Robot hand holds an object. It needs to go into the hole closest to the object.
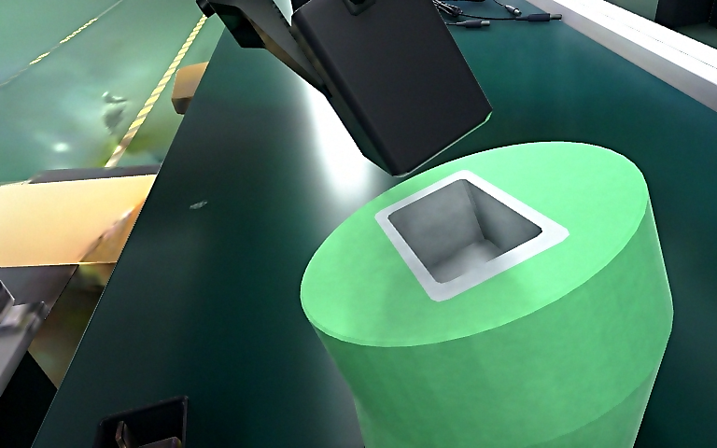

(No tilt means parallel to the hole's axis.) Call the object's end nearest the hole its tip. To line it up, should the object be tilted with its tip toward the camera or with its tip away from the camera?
Tilt it 5° with its tip away from the camera.
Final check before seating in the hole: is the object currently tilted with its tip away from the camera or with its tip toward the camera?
It is tilted with its tip 5° toward the camera.
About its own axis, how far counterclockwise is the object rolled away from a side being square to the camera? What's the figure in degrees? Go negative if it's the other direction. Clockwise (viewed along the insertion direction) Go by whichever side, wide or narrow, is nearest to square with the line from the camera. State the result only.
10
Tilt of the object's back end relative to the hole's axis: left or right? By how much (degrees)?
9° left
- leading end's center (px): (420, 140)
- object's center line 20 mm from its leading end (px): (378, 73)
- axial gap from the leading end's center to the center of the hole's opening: 25.5 mm
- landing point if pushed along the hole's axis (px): (453, 222)
